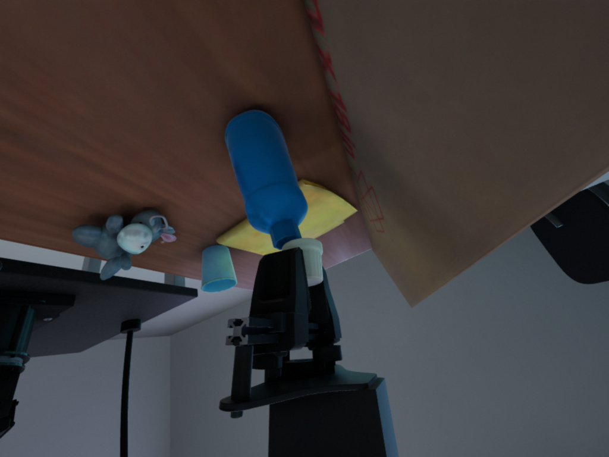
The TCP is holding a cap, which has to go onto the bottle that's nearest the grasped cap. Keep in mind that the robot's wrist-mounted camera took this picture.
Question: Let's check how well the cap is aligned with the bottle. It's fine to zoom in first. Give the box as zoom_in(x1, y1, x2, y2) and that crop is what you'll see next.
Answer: zoom_in(260, 170, 360, 270)
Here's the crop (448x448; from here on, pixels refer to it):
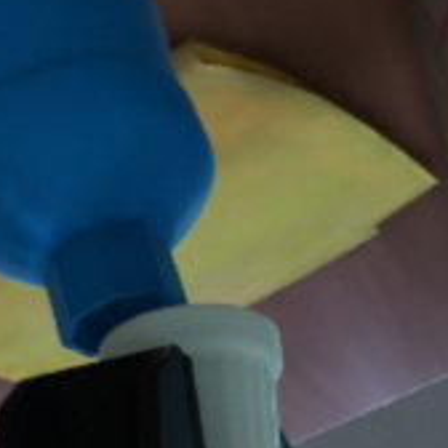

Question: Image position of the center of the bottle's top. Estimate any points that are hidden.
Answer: (125, 324)

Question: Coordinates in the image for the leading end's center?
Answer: (188, 341)

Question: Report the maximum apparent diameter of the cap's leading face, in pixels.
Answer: 180 px

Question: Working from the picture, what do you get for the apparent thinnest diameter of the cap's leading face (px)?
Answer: 75 px

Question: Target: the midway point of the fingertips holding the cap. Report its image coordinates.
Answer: (159, 414)

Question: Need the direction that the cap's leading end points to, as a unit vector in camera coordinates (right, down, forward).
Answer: [-0.11, -0.87, 0.49]

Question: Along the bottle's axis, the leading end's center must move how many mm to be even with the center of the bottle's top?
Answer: 9.9 mm

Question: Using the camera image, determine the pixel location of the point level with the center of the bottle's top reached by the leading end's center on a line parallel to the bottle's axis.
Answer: (168, 284)

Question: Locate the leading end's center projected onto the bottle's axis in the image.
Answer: (142, 380)

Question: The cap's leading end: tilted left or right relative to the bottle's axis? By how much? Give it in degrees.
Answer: Right, 11.3 degrees

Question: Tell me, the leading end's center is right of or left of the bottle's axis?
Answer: Right

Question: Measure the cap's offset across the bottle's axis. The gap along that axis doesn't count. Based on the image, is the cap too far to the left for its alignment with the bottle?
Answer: No

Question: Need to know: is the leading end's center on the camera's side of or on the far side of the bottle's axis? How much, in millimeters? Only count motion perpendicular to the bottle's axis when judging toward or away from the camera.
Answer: Camera's side, 8.2 mm

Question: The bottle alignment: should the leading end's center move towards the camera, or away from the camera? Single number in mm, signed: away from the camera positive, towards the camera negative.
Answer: 8.2

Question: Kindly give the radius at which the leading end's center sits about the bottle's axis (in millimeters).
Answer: 11.6 mm
